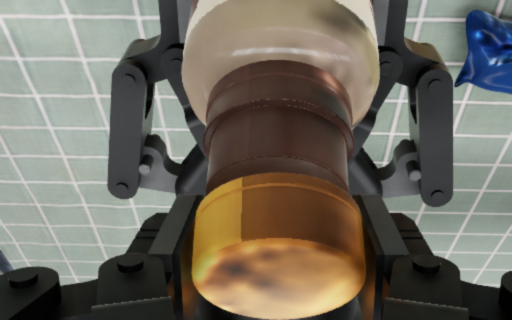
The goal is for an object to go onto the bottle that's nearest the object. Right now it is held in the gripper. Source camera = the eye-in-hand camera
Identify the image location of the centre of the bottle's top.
(276, 199)

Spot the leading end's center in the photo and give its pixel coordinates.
(277, 222)

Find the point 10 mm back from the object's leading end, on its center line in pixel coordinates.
(278, 259)

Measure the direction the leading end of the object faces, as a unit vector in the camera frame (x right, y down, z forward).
[0.02, -0.77, 0.63]

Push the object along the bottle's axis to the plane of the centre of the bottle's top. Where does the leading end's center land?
(278, 206)

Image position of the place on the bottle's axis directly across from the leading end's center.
(276, 215)

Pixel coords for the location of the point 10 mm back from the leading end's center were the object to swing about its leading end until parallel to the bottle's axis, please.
(277, 260)

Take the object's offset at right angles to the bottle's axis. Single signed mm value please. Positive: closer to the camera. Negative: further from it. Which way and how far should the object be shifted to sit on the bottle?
3

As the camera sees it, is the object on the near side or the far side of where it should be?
the far side

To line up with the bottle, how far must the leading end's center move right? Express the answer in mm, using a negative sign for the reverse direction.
0

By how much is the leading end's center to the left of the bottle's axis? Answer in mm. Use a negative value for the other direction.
0

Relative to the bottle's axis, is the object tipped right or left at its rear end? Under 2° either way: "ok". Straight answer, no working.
ok

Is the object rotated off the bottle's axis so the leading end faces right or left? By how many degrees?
1° left

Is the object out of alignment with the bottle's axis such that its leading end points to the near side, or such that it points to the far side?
Far side

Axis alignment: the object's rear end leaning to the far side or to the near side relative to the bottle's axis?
Near side

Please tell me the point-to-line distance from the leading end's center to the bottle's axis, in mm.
3
